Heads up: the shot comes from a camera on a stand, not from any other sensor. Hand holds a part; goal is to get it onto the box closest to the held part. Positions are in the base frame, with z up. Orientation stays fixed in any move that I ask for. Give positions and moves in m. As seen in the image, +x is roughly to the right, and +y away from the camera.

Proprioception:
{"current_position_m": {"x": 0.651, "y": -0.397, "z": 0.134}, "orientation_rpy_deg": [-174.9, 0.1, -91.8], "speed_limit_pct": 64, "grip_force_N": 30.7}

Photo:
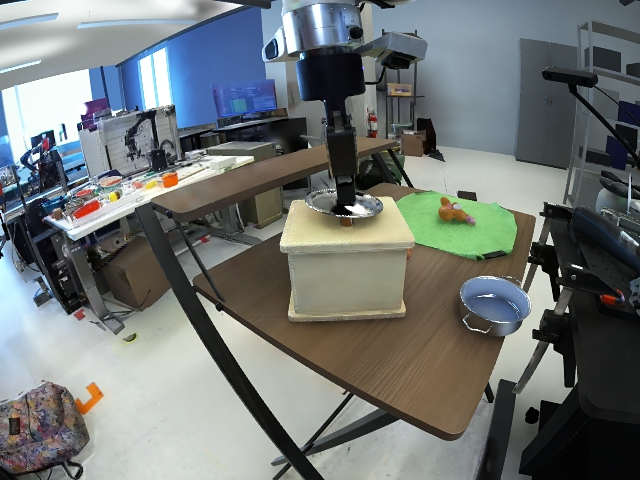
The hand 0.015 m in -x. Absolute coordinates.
{"x": 0.636, "y": -0.397, "z": 0.134}
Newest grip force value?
30.7 N
